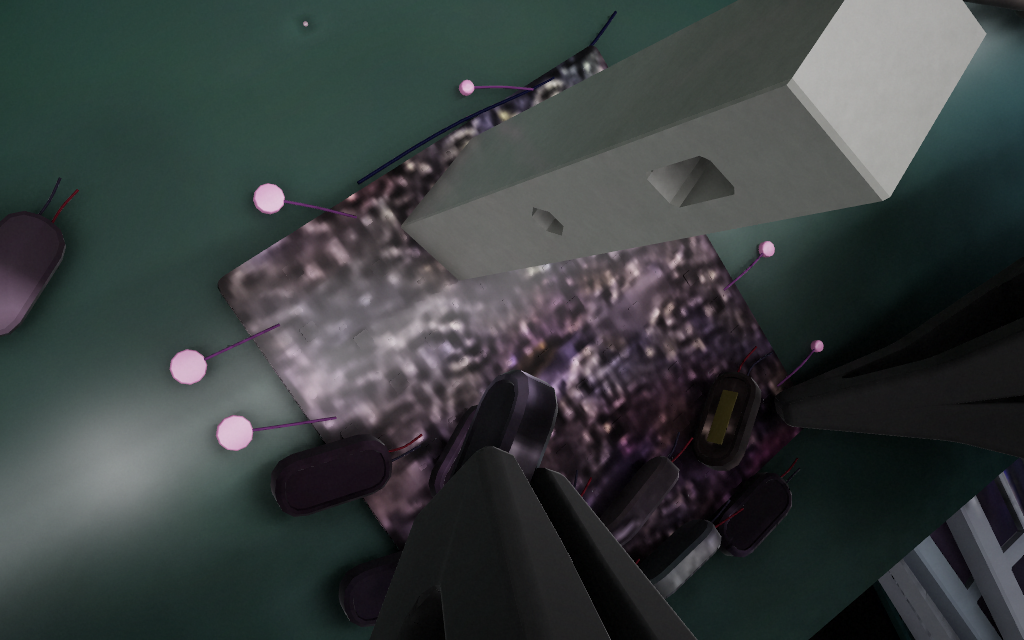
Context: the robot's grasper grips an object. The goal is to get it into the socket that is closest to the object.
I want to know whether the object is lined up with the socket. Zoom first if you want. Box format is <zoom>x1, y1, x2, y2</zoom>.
<zoom>460, 40, 890, 470</zoom>
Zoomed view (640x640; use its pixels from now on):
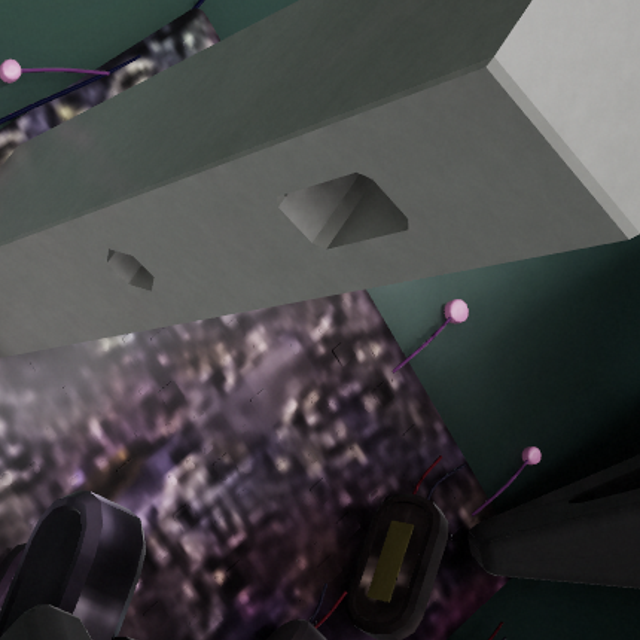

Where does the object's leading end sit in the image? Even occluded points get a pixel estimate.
(104, 499)

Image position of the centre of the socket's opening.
(340, 212)

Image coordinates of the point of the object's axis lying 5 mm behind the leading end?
(80, 563)

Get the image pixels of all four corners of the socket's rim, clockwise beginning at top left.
(270, 198), (364, 169), (416, 228), (319, 251)

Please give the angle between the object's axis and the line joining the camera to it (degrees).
83°

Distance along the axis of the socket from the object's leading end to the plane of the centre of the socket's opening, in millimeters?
29 mm

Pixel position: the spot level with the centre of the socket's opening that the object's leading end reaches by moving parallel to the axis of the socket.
(307, 210)

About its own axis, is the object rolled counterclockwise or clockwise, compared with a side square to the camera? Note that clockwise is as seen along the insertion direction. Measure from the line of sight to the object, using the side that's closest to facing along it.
clockwise

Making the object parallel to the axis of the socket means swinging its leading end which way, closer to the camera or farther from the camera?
farther

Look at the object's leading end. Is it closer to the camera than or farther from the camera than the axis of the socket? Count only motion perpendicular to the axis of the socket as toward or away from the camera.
farther

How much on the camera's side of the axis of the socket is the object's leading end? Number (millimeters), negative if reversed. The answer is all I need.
-3

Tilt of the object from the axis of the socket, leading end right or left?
left

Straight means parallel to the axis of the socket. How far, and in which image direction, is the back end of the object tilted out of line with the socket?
14° to the right
